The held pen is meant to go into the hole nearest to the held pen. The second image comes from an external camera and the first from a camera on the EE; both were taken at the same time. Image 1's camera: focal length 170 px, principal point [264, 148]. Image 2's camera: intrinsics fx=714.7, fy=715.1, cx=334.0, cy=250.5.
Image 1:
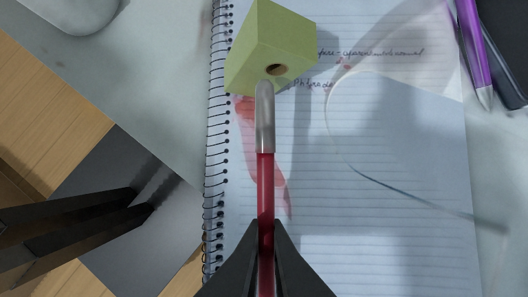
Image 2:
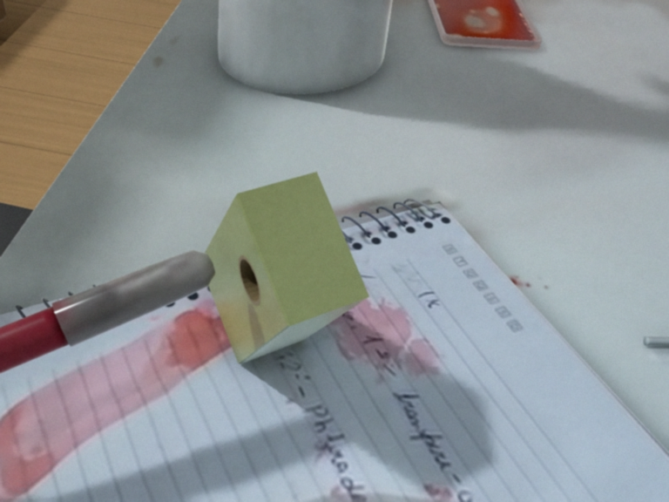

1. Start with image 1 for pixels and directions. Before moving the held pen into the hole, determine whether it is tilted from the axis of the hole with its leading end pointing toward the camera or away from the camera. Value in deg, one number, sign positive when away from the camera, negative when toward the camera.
-8

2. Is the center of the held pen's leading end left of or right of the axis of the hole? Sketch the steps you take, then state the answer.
Leading end at [264, 79], hole at [276, 69]
Gap along the axis ≈ 7.6 mm
Pushed straight in, it lands at [264, 66]
Its miss has a component of 11.7 px left
Scale that way ≈ 1.75 px/mm
Offset = 11.7 / 1.75 = 6.7 mm
So: left

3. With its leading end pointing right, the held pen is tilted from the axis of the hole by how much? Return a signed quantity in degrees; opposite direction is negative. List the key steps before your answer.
Leading end at [264, 79]
50 mm back along its center line: [265, 168]
If it were straight, that would be at [266, 170]
The difference has a component of 1.1 px left
At about 1.8 px/mm, that's 1.1 / 1.8 = 0.6 mm
Its back end leans asin(0.6 / 50) = 1° that way, so its leading end points right
So: 1

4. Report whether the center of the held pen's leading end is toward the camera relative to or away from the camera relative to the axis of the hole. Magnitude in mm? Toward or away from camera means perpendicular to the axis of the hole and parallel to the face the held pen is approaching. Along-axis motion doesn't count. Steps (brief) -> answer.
Image 1: leading end at [264, 79], hole at [276, 69]
Image 2: leading end at [212, 262], hole at [249, 280]
Let g be the gap along the axis, d the offset away from image 1's camera, and s the offset to the right in image 1
s ≈ -6.7 mm
In image 1 it looks 4.6 mm out along the axis: 0.87 g + 0.49 d + 0.02 s = 4.6
In image 2 it looks -7.6 mm across the axis (down is positive): 0.65 d + 0.76 s = -7.6
Solving: g = 7.6 mm, d = -3.9 mm
So: toward, 3.9 mm
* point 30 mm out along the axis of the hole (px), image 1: [277, 120]
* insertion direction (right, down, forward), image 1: [-0.01, -1.00, 0.08]
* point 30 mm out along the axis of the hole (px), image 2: [140, 316]
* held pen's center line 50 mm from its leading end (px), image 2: [23, 340]
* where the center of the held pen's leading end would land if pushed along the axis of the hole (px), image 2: [239, 254]

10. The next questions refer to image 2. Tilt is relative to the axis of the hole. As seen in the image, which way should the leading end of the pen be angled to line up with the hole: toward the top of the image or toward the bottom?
bottom

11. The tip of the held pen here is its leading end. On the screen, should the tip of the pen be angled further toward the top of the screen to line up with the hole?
No
